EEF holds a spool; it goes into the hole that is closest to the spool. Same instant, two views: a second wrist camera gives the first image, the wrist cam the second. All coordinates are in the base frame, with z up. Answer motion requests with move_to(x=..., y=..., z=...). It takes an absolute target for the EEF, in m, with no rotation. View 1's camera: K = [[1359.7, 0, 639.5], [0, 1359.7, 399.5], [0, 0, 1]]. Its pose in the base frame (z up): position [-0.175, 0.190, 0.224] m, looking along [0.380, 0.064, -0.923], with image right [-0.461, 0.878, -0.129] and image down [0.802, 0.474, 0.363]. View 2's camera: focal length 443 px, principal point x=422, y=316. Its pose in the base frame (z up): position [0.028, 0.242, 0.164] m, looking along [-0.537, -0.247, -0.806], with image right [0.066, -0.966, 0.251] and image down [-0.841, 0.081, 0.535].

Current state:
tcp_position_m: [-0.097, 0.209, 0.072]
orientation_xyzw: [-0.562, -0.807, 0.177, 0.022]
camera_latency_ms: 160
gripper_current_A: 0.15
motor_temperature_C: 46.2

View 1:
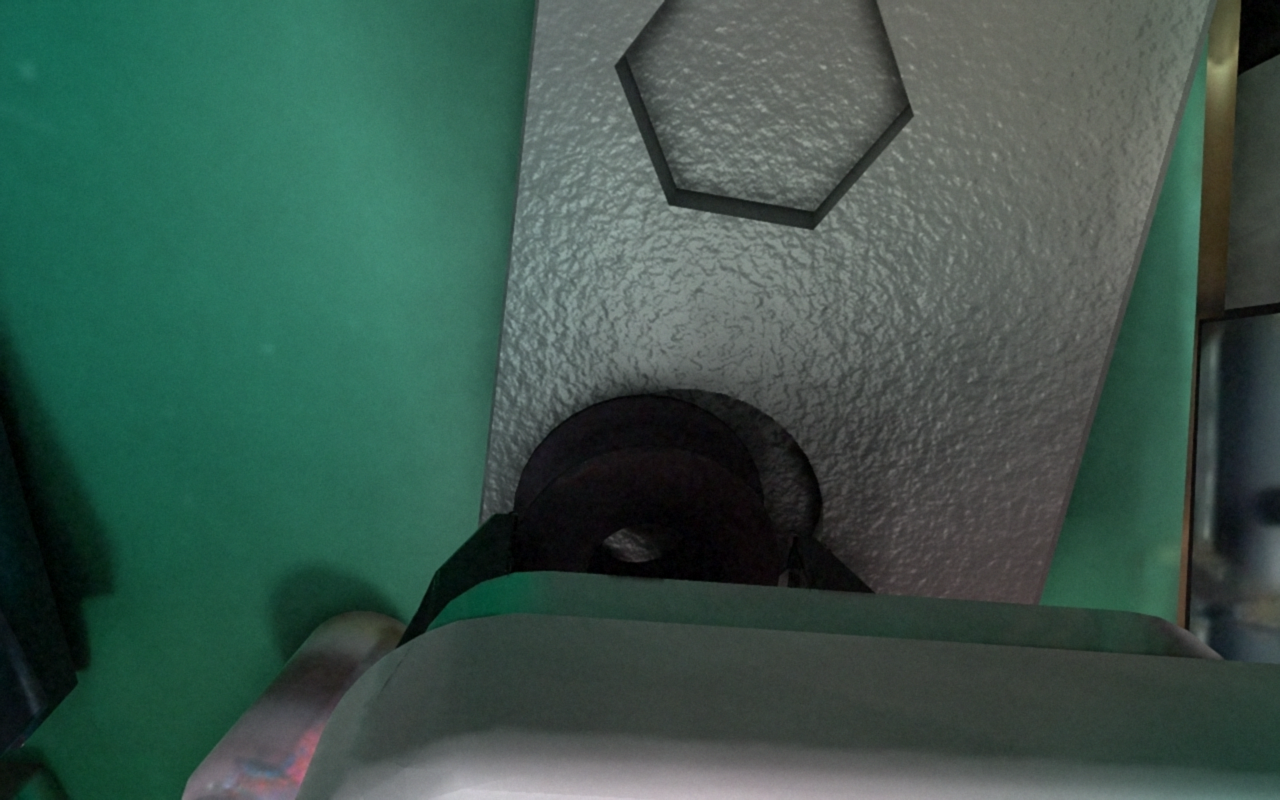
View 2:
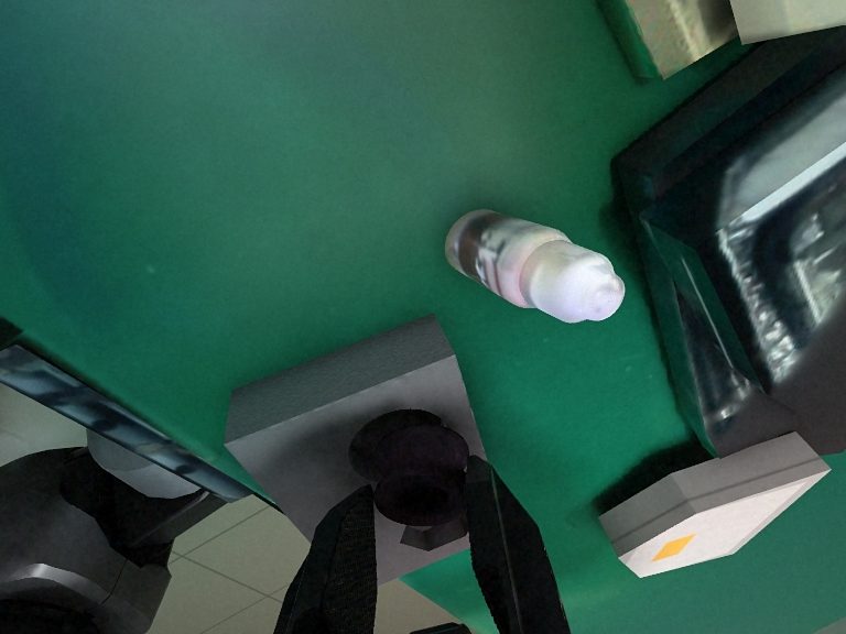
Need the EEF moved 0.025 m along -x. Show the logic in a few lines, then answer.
Now at [-0.097, 0.209, 0.072]
Move by [-0.025, 0.000, 0.000]
x: -0.097 - 0.025 = -0.122
y: 0.209 + 0.000 = 0.209
z: 0.072 + 0.000 = 0.072
=> move_to(x=-0.122, y=0.209, z=0.072)
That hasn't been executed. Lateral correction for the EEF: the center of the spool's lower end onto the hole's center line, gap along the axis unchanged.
move_to(x=-0.097, y=0.216, z=0.072)
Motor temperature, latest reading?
46.2 C
